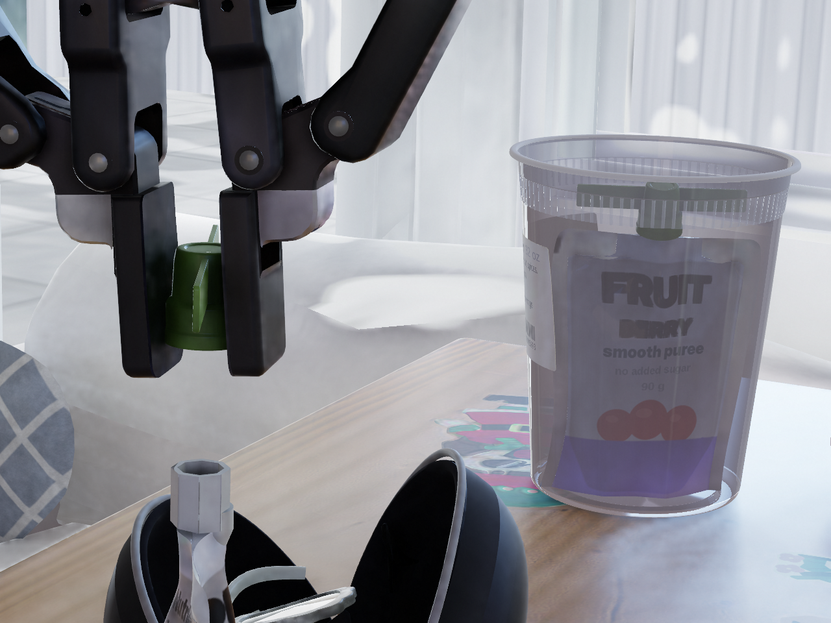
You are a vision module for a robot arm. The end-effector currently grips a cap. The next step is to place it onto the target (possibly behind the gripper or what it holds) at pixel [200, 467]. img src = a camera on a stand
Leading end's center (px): x=206, y=341
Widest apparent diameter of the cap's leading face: 88 px
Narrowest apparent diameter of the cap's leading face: 22 px
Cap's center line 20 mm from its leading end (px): x=208, y=247
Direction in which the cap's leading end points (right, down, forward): [-0.05, 0.97, 0.24]
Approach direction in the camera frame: [-0.04, 0.97, 0.23]
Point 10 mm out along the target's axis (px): x=201, y=422
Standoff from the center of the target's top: 28 mm
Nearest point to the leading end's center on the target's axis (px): x=202, y=338
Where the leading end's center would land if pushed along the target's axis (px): x=204, y=471

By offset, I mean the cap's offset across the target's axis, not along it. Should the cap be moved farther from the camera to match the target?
Yes

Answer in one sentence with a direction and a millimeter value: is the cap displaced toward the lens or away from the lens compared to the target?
It is displaced 3 mm toward the lens.
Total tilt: 1°
